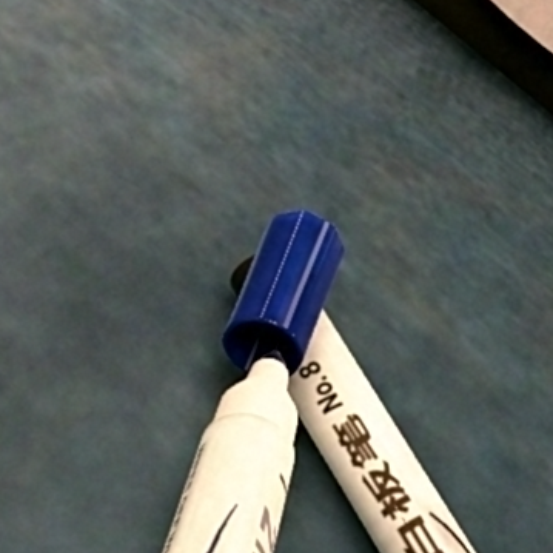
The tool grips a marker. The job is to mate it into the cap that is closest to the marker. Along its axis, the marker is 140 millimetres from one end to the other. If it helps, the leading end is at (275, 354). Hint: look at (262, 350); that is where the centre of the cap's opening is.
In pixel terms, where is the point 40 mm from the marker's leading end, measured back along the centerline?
(230, 511)
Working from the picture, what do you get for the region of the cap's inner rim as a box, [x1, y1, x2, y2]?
[226, 322, 298, 376]
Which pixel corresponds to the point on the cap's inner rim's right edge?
(296, 363)
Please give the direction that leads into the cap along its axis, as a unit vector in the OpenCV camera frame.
[0.25, -0.61, 0.75]
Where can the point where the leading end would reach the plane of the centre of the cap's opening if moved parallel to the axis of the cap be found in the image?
(278, 344)
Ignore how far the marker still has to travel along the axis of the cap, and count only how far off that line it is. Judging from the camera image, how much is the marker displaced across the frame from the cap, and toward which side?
2.4 mm toward the right
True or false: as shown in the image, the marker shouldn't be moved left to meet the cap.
False
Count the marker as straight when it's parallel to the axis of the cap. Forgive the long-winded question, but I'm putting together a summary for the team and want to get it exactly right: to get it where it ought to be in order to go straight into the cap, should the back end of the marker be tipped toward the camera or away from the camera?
Away
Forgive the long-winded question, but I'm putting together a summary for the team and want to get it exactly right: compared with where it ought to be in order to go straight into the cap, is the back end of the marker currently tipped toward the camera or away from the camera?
Toward
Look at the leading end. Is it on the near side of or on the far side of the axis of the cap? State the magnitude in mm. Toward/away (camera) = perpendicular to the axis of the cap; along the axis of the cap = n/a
near side, 2.9 mm
